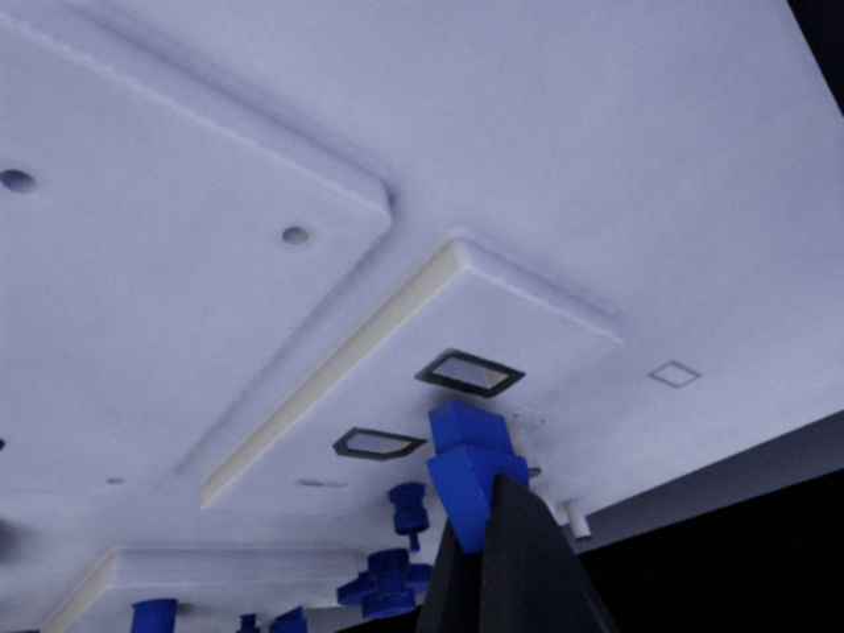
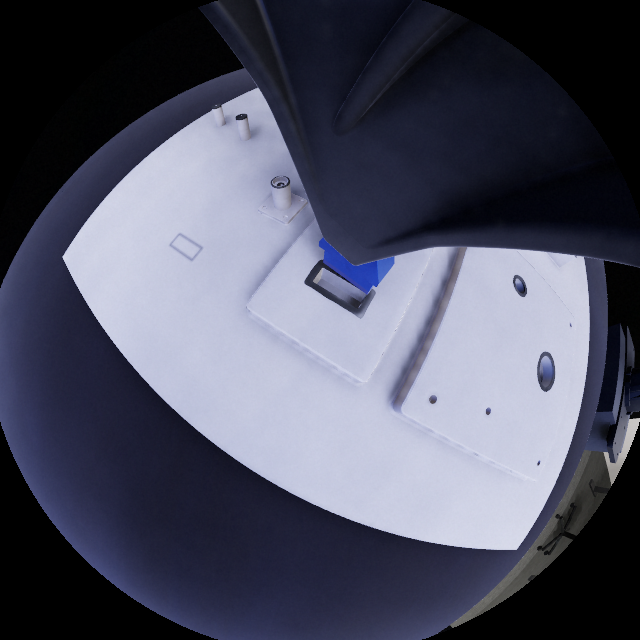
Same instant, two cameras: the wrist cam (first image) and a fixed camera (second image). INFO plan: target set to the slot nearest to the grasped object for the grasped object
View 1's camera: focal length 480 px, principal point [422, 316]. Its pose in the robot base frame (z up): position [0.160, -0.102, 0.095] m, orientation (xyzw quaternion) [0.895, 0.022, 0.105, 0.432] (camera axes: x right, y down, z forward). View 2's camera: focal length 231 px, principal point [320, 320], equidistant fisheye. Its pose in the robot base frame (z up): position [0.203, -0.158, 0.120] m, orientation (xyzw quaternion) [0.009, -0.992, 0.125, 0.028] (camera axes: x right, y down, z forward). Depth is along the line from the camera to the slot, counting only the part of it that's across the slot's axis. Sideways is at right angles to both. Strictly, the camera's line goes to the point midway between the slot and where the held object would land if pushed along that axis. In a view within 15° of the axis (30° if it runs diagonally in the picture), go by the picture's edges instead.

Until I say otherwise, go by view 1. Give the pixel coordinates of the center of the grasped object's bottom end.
[467, 414]
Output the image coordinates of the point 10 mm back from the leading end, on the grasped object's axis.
[478, 460]
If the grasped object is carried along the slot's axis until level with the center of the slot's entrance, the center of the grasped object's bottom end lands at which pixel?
[459, 382]
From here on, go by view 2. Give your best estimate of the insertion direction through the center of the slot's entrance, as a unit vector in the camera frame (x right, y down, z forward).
[-0.06, 0.25, 0.97]
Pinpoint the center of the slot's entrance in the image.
[340, 287]
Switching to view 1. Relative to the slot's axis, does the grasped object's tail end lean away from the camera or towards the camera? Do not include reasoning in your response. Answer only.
Away
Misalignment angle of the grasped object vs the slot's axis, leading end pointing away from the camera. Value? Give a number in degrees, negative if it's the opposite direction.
-3
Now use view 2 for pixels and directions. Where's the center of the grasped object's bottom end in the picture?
[350, 271]
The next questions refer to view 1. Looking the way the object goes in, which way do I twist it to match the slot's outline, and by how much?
Counterclockwise, 7°
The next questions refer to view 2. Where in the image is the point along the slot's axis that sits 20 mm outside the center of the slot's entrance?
[350, 260]
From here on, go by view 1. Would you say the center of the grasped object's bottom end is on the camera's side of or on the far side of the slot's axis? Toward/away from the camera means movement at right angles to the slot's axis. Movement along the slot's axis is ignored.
Far side
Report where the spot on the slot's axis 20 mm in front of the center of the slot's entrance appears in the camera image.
[496, 464]
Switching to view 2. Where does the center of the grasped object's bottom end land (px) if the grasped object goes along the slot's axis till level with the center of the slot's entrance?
[346, 281]
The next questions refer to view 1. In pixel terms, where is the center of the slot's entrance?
[472, 375]
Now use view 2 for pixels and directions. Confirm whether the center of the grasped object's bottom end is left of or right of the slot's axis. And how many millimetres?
1.3 mm right
